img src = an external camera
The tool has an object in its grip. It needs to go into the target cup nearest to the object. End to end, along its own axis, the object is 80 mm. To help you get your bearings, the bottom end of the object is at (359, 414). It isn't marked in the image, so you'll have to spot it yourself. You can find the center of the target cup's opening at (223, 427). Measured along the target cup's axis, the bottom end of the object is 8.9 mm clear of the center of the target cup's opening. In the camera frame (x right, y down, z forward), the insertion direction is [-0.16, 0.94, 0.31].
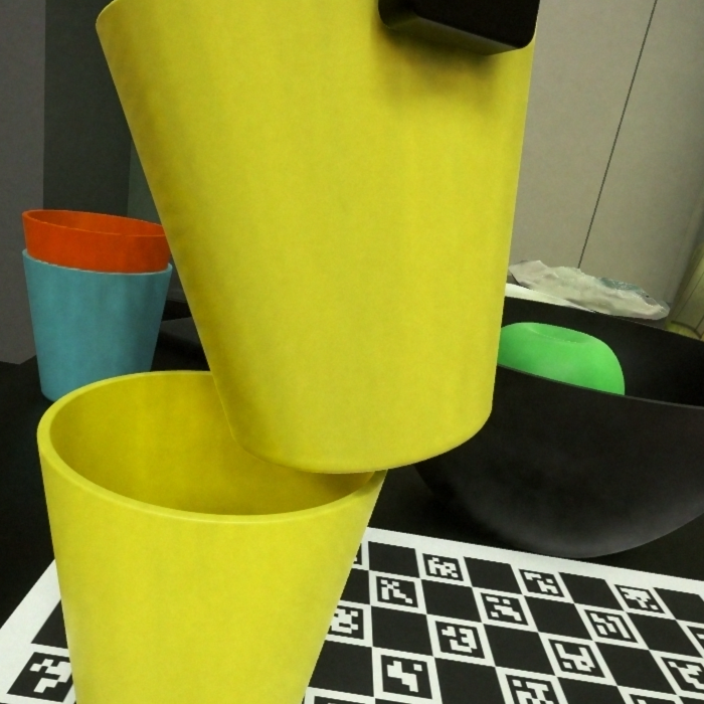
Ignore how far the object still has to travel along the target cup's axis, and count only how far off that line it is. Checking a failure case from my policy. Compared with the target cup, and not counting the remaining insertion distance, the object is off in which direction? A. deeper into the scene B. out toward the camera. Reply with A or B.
B
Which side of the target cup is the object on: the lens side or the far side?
the lens side
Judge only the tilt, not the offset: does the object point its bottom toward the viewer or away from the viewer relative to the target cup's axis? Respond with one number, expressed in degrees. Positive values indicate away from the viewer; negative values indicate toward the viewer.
1
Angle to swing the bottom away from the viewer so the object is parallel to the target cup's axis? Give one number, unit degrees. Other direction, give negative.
-1
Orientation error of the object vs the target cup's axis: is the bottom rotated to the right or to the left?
right
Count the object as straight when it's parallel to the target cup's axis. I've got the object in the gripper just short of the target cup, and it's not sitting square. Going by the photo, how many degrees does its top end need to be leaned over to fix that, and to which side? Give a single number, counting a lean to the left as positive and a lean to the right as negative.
-16°
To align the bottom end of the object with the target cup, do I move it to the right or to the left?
left
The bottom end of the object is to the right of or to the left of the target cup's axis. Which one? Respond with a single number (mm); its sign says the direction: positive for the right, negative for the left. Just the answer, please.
30.4
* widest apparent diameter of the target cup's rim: 327 px
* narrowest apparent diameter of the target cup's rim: 139 px
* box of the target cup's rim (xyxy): [51, 373, 377, 513]
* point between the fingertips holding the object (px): (305, 139)
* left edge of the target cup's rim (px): (63, 403)
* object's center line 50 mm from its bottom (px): (335, 185)
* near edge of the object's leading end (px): (367, 476)
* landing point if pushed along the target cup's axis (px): (352, 450)
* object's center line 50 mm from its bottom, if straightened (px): (403, 186)
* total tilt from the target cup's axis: 16°
